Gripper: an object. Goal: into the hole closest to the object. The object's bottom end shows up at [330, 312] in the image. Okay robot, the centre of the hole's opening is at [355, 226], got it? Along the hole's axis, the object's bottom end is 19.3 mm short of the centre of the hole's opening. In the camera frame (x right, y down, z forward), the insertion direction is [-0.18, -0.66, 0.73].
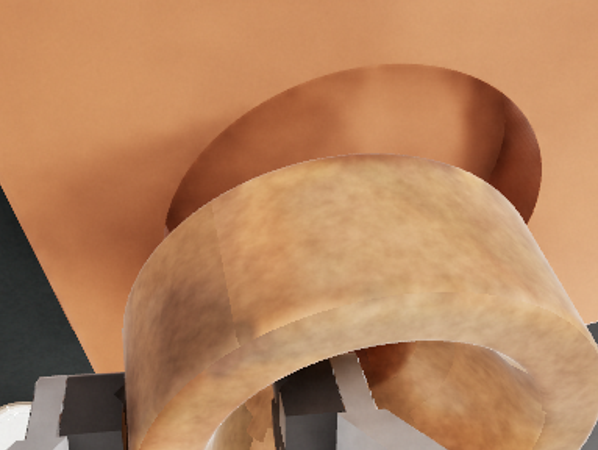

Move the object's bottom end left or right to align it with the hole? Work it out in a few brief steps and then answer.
Leading end at [330, 312], hole at [355, 226]
Gap along the axis ≈ 19.3 mm
Pushed straight in, it lands at [306, 240]
Its miss has a component of 50.9 px left
Scale that way ≈ 4.87 px/mm
Offset = 50.9 / 4.87 = 10.5 mm
Answer: Right
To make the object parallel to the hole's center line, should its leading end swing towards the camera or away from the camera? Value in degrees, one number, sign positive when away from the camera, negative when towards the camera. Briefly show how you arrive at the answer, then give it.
If it were straight, the object would be seen about 53° from end-on
It's seen about 51° from end-on
Its tail end leans 53 - 51 = 2° towards the camera, so its leading end points away from the camera
Answer: -2
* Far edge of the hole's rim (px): [390, 332]
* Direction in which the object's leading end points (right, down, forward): [-0.16, -0.65, 0.75]
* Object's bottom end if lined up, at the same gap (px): [383, 297]
